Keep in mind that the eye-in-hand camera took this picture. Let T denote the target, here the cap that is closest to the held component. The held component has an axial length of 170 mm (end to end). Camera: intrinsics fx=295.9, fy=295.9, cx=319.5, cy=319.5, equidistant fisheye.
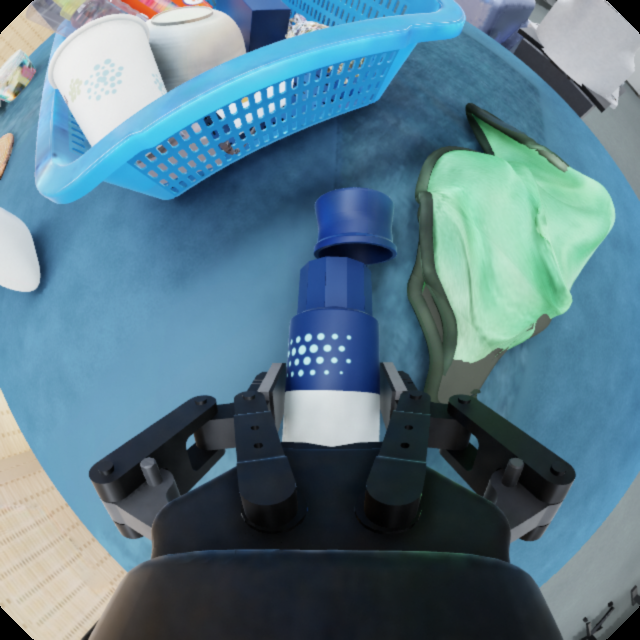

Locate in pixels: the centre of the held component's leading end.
(335, 274)
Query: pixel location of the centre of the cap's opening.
(355, 255)
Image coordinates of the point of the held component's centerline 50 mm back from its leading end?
(333, 358)
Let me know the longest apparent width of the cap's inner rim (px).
75 px
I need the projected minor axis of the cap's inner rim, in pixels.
21 px
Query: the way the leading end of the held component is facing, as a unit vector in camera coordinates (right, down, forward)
[0.04, -0.94, 0.33]
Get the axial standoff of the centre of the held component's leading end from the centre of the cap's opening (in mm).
10.1 mm
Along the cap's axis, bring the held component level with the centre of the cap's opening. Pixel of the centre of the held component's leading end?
(335, 257)
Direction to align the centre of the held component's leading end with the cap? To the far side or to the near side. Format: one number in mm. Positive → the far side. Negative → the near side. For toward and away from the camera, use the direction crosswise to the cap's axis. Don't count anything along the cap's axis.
-5.4
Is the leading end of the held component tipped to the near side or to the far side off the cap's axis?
far side
